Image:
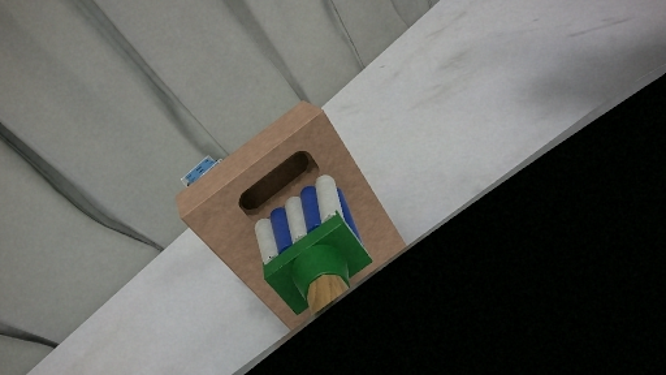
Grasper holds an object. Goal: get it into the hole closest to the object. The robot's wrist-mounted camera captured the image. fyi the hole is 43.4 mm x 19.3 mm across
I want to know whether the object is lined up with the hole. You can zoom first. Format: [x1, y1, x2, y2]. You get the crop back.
[180, 110, 420, 350]
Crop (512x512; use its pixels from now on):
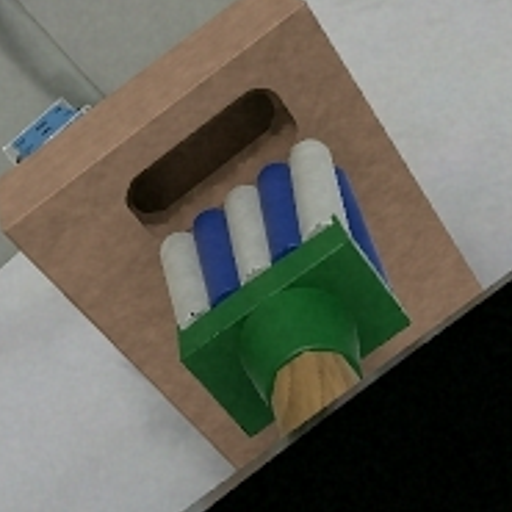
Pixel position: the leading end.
[254, 216]
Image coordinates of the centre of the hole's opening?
[214, 163]
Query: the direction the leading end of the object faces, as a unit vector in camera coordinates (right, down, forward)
[-0.20, -0.32, 0.93]
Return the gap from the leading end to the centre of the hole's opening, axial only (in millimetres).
26 mm
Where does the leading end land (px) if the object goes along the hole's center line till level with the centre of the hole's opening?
[217, 173]
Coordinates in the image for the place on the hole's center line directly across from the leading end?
[250, 205]
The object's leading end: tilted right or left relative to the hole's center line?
right
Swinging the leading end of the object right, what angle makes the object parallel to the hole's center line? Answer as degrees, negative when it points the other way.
-12
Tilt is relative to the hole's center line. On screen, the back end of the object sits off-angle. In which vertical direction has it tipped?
Up
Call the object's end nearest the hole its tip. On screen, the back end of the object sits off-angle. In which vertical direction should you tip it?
Down
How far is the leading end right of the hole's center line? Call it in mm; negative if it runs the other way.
+1
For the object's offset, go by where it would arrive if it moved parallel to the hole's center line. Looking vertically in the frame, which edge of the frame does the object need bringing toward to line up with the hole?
The top edge
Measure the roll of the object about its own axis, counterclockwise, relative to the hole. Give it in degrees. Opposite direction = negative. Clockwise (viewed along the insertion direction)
+1
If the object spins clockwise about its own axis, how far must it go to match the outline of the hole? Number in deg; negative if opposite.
+1
